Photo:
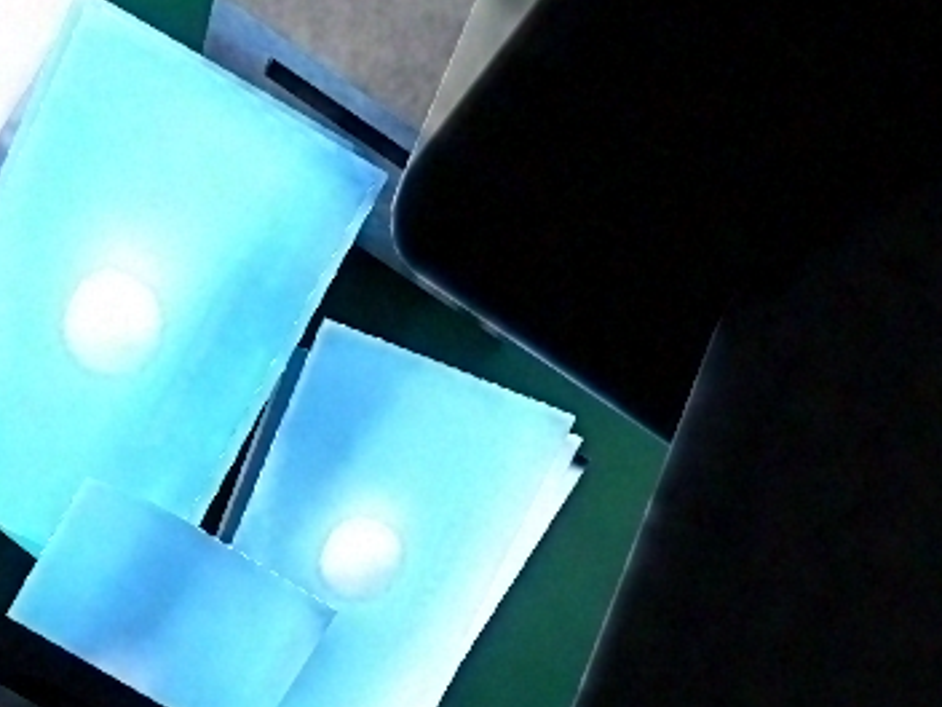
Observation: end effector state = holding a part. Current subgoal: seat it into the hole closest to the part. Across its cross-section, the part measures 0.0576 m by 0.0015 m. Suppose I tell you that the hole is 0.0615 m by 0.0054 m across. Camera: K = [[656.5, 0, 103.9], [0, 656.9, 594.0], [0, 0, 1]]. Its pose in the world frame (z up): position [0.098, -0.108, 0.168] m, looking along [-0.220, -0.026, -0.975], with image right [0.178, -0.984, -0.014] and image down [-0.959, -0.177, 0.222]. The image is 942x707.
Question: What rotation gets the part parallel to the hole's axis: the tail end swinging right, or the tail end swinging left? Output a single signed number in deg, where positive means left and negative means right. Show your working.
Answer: Leading end at (217, 538)
30 mm back along its center line: (140, 666)
If it were straight, that would be at (139, 662)
The difference has a component of 2.5 px right
At about 4.88 px/mm, that's 2.5 / 4.88 = 0.5 mm
Its tail end leans asin(0.5 / 30) = 1° that way, so its leading end points left
Final answer: 1

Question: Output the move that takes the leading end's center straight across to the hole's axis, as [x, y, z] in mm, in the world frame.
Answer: [2.0, 5.6, 0.6]

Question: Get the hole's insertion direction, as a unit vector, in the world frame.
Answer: [0.94, -0.34, 0.00]

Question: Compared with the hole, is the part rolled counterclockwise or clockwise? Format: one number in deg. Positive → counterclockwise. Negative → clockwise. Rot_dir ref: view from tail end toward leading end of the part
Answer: 1

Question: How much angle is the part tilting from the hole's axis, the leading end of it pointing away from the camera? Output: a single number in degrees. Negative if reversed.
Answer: 5

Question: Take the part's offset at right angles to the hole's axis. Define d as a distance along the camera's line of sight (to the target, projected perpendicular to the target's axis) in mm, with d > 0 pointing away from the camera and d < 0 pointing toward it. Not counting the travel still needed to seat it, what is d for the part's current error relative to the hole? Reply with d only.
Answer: 1.7

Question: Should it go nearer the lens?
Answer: Yes

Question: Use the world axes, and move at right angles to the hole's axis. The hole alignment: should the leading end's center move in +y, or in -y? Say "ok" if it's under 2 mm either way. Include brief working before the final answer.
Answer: Move right ≈ -5.7 mm, along [-0.34, -0.92, 0.18]
Move away from the camera ≈ -1.7 mm, along [-0.06, -0.17, -0.98]
y: -5.7 × -0.92 + -1.7 × -0.17 = 5.5 mm
Final answer: +y
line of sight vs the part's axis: 88°
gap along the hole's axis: 72.8 mm
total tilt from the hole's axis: 5°
